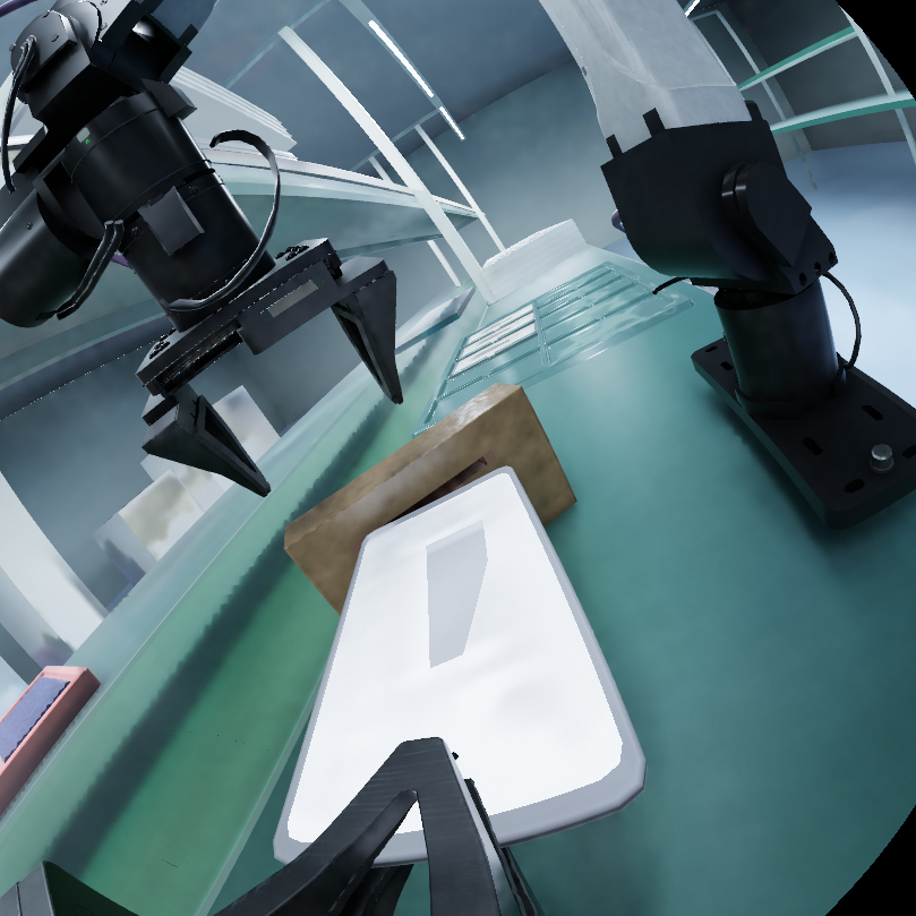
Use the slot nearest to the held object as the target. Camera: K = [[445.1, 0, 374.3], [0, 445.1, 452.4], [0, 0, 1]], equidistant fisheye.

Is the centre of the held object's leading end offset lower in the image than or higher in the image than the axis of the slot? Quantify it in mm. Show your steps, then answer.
Leading end at (437, 503), slot at (424, 503)
Gap along the axis ≈ 26.8 mm
Pushed straight in, it lands at (423, 489)
Its miss has a component of 13.9 px up in the image
Scale that way ≈ 1.68 px/mm
Offset = 13.9 / 1.68 = 8.3 mm
Answer: higher, 8.3 mm
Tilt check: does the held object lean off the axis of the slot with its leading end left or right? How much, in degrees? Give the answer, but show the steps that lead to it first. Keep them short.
Leading end at (437, 503)
50 mm back along its center line: (438, 553)
If it were straight, that would be at (473, 540)
The difference has a component of 32.2 px left
At about 2.31 px/mm, that's 32.2 / 2.31 = 13.9 mm
Its rear end leans asin(13.9 / 50) = 16° that way, so its leading end points right
Answer: right, 16°
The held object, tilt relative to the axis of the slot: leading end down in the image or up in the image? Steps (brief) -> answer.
Leading end at (437, 503)
50 mm back along its center line: (438, 553)
If it were straight, that would be at (473, 540)
The difference has a component of 11.5 px down in the image
At about 2.24 px/mm, that's 11.5 / 2.24 = 5.1 mm
Its rear end leans asin(5.1 / 50) = 6° that way, so its leading end points up in the image
Answer: up
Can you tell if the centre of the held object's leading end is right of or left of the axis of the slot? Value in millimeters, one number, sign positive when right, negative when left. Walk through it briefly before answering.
Leading end at (437, 503), slot at (424, 503)
Gap along the axis ≈ 26.8 mm
Pushed straight in, it lands at (423, 489)
Its miss has a component of 2.1 px left
Scale that way ≈ 1.69 px/mm
Offset = 2.1 / 1.69 = 1.2 mm
Answer: -1.2
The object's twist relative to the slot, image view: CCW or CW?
CW
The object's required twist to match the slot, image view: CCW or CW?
CCW
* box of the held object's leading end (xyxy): [371, 466, 506, 538]
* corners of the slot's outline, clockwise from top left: (358, 541), (483, 456), (488, 464), (364, 549)
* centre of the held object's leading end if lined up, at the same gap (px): (438, 519)
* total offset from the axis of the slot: 8.4 mm
